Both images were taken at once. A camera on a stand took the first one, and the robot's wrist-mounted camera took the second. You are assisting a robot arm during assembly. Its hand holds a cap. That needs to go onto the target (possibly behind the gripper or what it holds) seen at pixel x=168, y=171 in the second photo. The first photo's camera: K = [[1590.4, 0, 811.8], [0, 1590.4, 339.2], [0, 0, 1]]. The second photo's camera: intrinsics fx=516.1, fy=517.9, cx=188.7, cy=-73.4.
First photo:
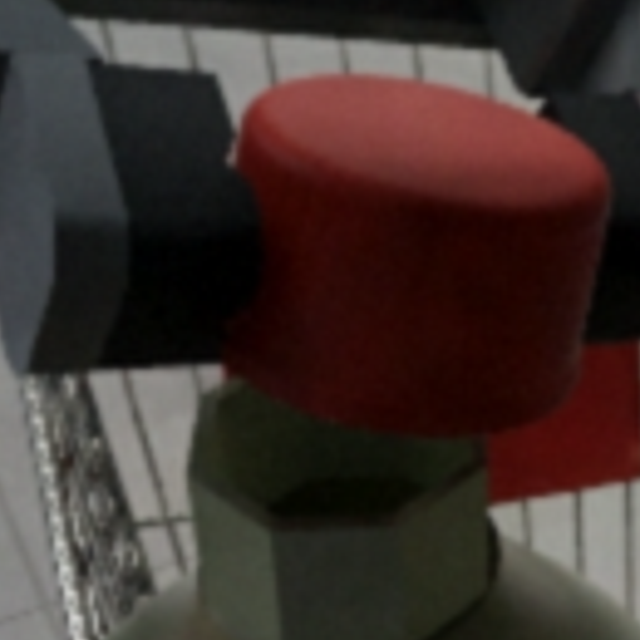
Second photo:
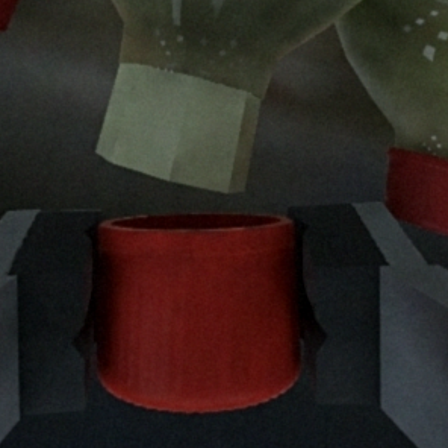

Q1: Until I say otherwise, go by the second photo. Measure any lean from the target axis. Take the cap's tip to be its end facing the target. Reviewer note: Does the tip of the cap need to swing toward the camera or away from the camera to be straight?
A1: The tip needs to swing 4° toward the camera.

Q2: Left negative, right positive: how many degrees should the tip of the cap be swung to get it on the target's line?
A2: 15°

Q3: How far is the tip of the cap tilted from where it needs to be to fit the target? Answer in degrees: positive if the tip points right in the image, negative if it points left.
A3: -15°

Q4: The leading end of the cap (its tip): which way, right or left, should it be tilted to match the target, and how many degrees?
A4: Right, 15°

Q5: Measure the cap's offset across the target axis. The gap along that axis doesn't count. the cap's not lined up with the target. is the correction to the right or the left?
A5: to the left

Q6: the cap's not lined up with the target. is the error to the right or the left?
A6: to the right

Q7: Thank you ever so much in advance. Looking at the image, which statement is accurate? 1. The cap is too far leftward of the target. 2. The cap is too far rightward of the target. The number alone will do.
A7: 2

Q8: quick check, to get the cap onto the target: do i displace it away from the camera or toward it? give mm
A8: away from the camera, 2.1 mm

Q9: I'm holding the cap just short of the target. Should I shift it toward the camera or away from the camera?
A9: I should shift it away from the camera.

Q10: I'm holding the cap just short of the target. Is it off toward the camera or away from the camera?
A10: It's off toward the camera.
